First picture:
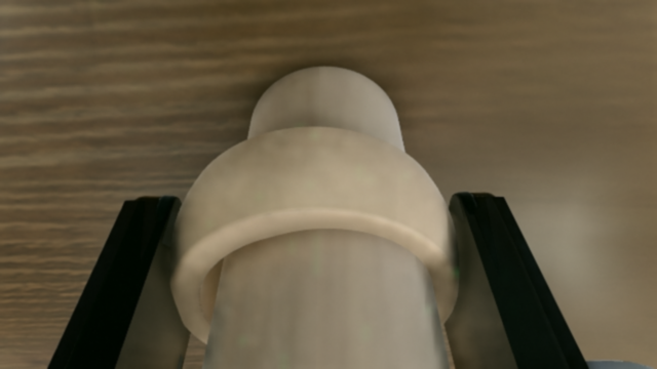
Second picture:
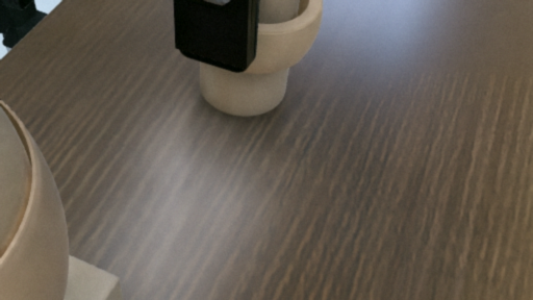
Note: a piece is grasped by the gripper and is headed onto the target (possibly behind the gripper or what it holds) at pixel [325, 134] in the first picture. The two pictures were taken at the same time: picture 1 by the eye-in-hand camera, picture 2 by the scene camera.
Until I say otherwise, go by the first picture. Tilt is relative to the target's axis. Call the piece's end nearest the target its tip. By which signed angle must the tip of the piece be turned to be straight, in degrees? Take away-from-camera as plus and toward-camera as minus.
+6°
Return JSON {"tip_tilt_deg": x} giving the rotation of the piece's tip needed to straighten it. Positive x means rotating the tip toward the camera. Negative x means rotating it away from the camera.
{"tip_tilt_deg": -6}
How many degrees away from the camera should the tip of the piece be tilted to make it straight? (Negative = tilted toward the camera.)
6°
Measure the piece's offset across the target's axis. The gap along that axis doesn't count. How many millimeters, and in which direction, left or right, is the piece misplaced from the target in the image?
2 mm, left
